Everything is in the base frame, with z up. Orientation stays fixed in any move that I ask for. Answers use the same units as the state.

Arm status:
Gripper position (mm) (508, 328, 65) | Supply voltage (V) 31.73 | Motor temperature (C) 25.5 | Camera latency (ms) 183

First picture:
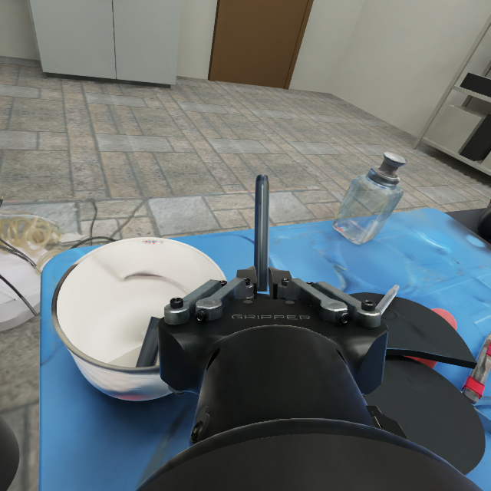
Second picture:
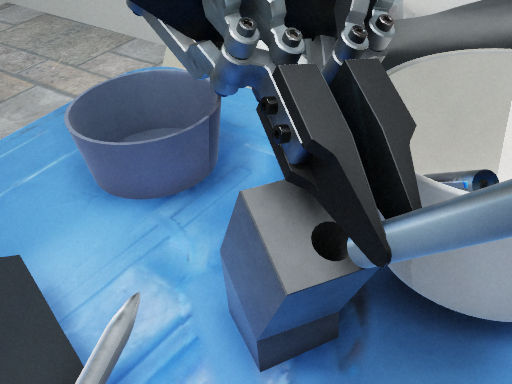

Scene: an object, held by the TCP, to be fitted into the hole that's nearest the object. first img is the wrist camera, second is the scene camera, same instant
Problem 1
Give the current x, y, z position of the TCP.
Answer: (508, 328, 65)

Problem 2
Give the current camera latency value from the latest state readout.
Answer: 183 ms
